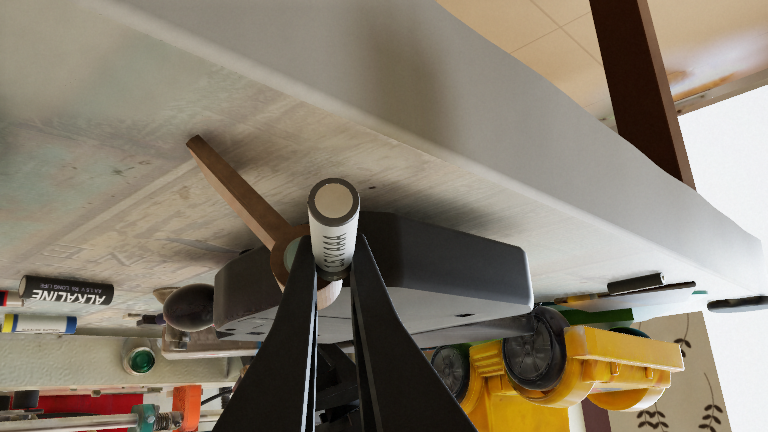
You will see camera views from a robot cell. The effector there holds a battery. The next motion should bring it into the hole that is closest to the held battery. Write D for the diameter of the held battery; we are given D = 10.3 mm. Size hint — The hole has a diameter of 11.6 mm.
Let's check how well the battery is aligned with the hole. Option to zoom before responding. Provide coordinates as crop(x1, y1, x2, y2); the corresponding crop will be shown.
crop(260, 190, 420, 350)
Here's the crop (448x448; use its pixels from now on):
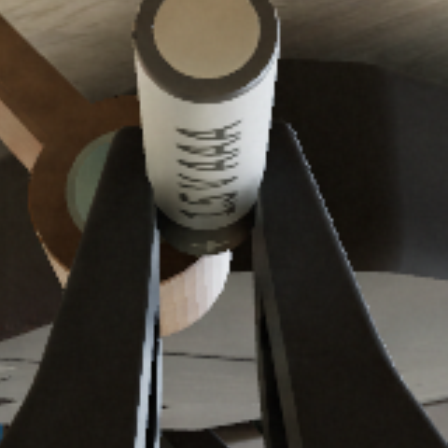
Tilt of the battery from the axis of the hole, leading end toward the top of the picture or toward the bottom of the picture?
Down
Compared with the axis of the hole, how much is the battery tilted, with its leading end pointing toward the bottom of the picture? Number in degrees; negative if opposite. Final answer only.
3
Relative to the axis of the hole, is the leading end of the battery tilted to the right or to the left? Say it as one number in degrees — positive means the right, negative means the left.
-1
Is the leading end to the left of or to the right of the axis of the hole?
Right
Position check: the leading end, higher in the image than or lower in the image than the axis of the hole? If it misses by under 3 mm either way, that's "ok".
Lower
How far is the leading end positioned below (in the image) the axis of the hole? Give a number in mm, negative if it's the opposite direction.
5.5
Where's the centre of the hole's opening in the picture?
(130, 189)
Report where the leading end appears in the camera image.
(205, 210)
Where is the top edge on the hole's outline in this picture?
(132, 136)
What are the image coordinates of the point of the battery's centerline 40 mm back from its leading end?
(206, 51)
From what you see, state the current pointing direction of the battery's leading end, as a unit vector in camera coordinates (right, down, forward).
[-0.09, 0.37, 0.93]
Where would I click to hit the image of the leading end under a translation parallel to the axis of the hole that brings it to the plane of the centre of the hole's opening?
(206, 242)
